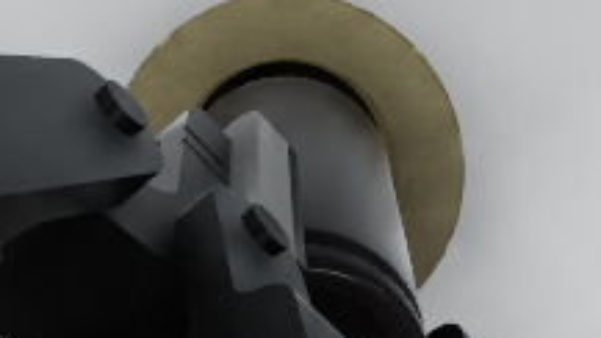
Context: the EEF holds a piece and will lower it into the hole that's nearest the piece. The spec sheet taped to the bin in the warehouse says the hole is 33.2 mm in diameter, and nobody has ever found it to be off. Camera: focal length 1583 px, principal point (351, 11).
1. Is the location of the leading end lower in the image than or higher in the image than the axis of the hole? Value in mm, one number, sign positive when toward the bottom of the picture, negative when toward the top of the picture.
-0.1

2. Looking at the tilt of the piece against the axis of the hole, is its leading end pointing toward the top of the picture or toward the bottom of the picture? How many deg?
Hard to tell from this view: probably between 60 degrees up and 4 degrees up. I'd look again from closer, or from another side.

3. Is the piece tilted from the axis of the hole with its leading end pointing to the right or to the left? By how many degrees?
Can't tell exactly from this view: probably between 10 degrees left and 45 degrees right. A closer look or another angle would help.
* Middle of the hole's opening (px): (286, 170)
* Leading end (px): (284, 172)
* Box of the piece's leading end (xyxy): [181, 74, 386, 266]
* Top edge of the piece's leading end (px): (285, 73)
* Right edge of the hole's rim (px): (398, 170)
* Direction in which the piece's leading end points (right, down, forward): [-0.06, -0.26, 0.96]

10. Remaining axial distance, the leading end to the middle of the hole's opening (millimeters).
Hard to tell when looking along the axis: probably 0 to 14 mm. A side view would help.
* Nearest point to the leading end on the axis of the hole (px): (286, 172)
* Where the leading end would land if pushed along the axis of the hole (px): (284, 170)
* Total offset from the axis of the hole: 0.2 mm
